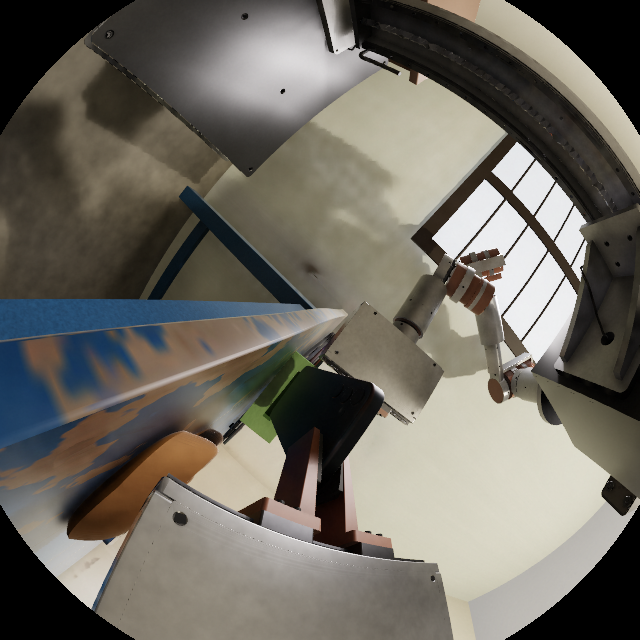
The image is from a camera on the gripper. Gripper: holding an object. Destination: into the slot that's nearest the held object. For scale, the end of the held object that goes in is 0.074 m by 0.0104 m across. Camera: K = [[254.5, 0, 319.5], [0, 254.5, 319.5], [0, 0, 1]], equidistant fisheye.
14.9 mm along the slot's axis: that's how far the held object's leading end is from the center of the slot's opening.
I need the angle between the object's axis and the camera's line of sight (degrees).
14.4
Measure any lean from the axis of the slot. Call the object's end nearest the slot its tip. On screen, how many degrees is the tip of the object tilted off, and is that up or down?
9.0°, up
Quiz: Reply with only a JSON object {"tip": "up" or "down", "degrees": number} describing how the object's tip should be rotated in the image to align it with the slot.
{"tip": "down", "degrees": 9.0}
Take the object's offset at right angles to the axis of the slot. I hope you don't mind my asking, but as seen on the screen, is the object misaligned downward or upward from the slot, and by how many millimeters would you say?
Upward, 3.8 mm
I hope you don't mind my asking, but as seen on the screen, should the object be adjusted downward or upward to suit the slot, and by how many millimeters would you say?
Downward, 3.8 mm
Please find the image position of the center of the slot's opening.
x=284, y=395
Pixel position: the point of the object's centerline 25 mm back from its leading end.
x=294, y=396
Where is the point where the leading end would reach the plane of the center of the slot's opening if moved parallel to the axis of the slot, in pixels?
x=290, y=392
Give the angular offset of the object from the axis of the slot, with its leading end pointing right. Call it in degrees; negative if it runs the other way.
-9.3
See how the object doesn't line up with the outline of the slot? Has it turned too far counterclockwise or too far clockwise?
counterclockwise
